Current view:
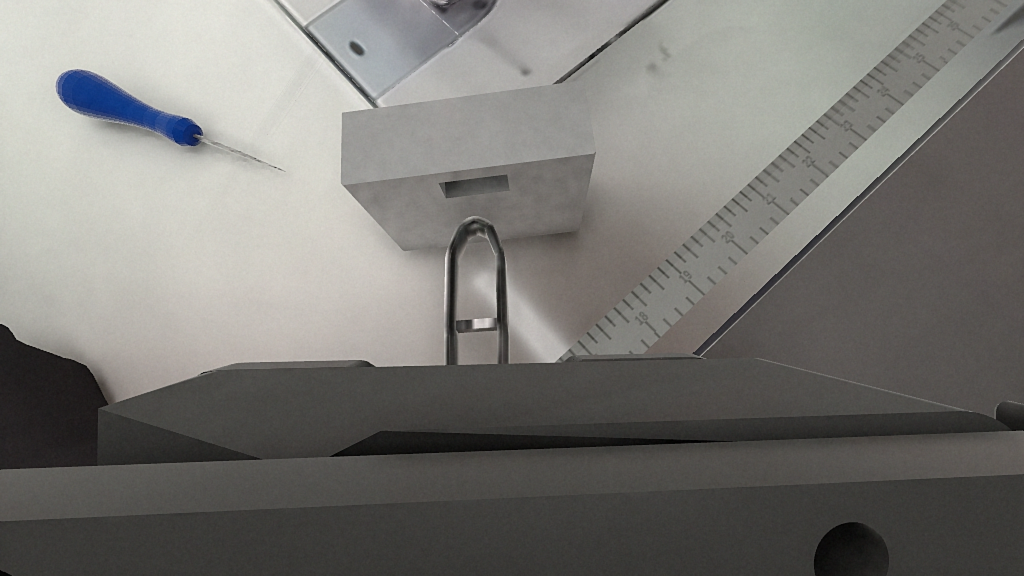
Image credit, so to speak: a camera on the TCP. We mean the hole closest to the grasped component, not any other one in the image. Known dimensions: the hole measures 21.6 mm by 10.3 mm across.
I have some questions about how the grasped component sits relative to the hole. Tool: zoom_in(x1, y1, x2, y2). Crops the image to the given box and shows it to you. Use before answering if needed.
zoom_in(350, 100, 600, 350)
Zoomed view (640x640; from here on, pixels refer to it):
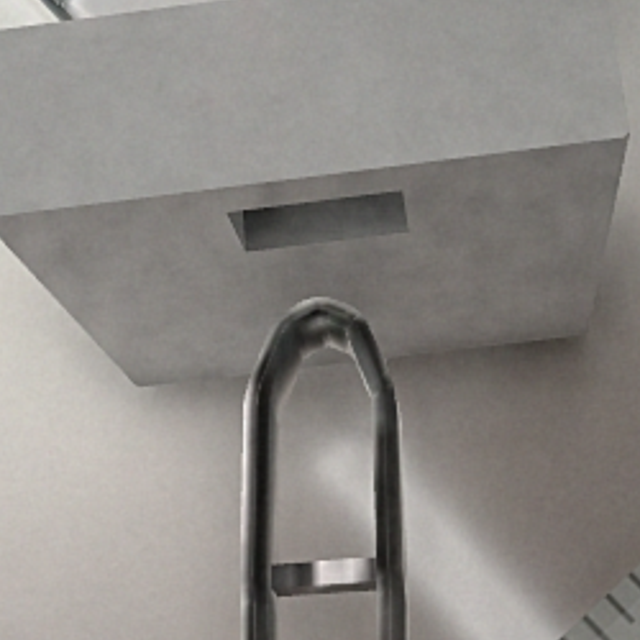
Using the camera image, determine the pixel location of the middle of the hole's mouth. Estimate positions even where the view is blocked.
(320, 222)
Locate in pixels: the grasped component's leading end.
(324, 312)
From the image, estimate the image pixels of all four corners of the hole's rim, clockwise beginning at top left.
(226, 212), (402, 190), (409, 232), (245, 252)
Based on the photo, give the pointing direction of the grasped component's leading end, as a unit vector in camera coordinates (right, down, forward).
[-0.02, -0.93, 0.38]
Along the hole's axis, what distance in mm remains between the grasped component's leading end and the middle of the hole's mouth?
6.7 mm
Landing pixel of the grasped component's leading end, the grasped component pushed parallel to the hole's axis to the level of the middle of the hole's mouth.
(320, 267)
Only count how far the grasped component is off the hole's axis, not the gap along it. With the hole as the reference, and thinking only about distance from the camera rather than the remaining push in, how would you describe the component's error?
Further from the camera than the target
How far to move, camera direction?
12.1 mm toward the camera.
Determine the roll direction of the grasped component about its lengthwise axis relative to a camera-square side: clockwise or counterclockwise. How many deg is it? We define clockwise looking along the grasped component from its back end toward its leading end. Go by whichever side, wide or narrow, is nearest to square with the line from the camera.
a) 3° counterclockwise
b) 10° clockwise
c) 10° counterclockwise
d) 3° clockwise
c
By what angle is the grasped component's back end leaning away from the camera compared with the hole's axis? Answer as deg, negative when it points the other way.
-6
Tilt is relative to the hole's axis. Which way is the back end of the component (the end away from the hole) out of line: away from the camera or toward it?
Toward it
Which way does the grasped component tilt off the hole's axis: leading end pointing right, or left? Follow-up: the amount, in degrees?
right, 5°
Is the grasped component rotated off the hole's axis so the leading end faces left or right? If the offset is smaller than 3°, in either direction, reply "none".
right
